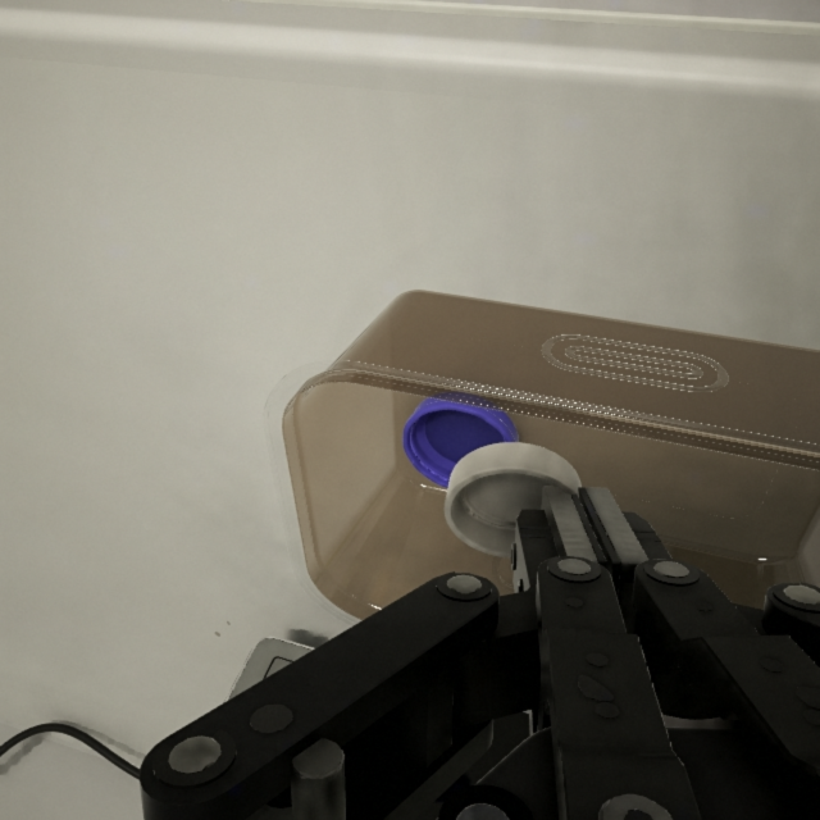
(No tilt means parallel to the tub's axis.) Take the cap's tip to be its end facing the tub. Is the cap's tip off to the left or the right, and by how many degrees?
The left, 10°
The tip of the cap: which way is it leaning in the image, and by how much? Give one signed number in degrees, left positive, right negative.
10°
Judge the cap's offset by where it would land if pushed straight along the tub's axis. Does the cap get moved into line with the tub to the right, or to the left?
right
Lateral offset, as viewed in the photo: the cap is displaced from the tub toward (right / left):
Left
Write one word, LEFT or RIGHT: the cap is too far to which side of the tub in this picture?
LEFT
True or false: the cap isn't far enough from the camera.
True
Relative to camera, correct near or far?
Far
